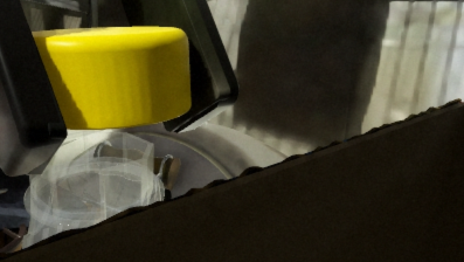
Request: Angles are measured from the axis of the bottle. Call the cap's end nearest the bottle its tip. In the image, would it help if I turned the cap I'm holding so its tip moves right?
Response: No

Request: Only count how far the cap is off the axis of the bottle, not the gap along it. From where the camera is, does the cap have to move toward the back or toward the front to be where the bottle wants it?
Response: back

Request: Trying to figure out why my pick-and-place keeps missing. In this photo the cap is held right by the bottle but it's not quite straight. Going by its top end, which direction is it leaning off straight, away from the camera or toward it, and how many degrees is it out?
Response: Away from the camera, 2°

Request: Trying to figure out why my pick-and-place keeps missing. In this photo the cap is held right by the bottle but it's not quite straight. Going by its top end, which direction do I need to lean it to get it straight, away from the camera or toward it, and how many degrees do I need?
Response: Toward the camera, 2°

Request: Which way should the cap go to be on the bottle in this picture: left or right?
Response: left

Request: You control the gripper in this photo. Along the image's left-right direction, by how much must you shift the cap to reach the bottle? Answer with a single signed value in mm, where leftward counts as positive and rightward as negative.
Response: +3.3 mm
